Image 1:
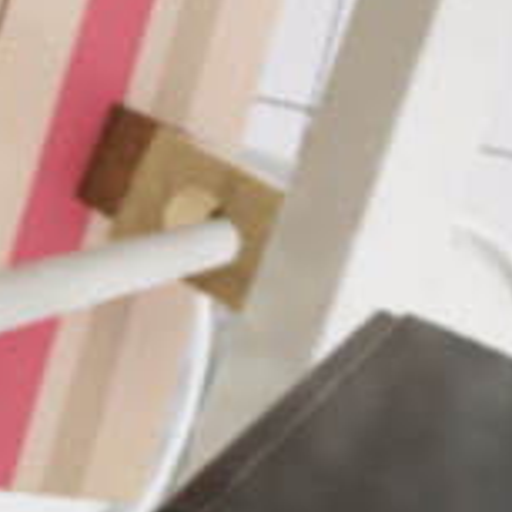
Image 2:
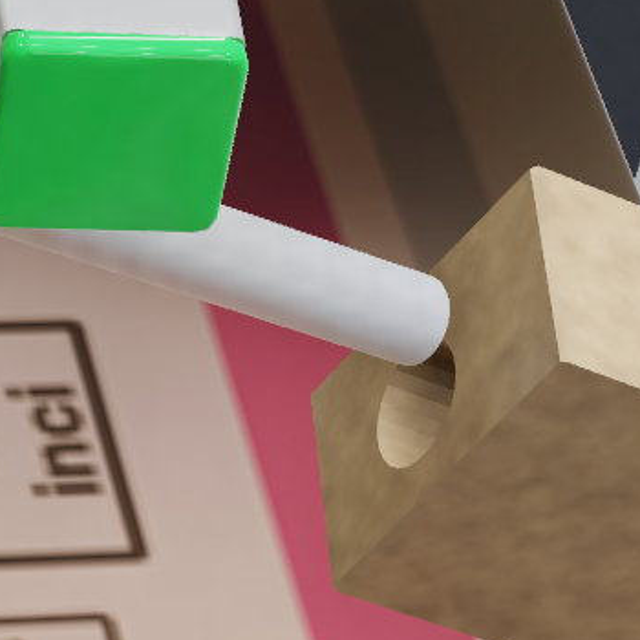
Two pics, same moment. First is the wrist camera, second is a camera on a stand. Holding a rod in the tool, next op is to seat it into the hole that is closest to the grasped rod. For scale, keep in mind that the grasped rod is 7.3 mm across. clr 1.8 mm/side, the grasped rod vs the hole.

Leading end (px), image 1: [218, 241]
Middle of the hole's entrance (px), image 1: [192, 221]
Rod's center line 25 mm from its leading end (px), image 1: [151, 259]
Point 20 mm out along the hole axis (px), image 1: [135, 204]
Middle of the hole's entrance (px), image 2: [416, 402]
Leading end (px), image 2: [416, 320]
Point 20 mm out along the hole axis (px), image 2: [203, 326]
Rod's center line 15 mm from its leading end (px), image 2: [276, 273]
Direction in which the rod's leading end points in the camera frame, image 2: [0.67, 0.22, 0.70]
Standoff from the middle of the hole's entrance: 6 mm
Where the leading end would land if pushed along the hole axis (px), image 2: [477, 343]
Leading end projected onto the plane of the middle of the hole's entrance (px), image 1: [233, 245]

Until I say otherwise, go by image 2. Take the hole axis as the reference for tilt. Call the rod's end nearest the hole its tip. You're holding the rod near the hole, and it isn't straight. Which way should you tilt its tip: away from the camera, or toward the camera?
toward

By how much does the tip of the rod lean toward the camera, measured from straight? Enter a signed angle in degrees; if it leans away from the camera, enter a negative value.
-13°

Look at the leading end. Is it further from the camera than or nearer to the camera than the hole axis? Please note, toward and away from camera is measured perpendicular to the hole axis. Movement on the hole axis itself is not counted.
Nearer

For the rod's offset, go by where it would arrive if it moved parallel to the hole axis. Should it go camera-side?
No.

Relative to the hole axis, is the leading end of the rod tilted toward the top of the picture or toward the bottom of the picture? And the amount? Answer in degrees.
Up, 1°

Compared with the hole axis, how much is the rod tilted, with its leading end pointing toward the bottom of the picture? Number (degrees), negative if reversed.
-1

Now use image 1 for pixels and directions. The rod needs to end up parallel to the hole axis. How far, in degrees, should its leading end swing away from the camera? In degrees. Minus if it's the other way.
-6

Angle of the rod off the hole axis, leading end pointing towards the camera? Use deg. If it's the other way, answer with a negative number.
-6
